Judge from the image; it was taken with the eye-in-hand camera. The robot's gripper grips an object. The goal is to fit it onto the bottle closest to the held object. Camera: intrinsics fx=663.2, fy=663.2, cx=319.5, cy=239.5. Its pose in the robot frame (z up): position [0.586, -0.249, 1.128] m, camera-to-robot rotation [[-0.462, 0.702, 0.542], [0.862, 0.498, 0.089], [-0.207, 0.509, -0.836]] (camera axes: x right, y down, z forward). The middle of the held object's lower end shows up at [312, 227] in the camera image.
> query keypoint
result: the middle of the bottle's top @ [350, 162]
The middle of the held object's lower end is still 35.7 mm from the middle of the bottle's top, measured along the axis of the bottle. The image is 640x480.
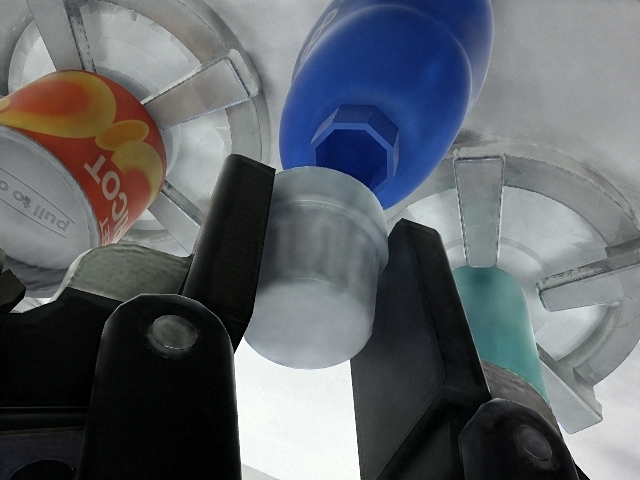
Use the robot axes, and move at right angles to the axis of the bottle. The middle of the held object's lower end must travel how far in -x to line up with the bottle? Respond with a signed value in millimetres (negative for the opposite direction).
-3
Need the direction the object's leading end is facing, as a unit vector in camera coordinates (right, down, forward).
[0.04, -0.61, 0.79]
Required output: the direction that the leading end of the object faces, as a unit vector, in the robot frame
[-0.02, -0.20, -0.98]
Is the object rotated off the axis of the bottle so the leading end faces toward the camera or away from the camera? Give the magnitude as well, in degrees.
Toward, 3°
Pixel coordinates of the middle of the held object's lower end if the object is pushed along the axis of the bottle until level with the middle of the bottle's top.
[349, 144]
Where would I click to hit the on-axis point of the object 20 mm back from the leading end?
[306, 310]
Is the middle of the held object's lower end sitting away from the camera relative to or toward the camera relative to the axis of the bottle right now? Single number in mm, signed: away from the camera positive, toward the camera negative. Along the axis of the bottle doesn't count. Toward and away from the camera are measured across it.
-4
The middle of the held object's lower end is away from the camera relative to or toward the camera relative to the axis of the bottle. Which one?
Toward
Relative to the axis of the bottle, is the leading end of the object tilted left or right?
Left
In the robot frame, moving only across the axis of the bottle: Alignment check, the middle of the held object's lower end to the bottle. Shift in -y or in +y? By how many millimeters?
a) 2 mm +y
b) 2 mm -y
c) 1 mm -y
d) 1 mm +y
a
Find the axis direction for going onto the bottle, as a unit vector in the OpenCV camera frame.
[0.21, -0.51, 0.84]
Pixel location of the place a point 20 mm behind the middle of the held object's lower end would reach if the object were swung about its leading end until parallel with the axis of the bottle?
[282, 296]
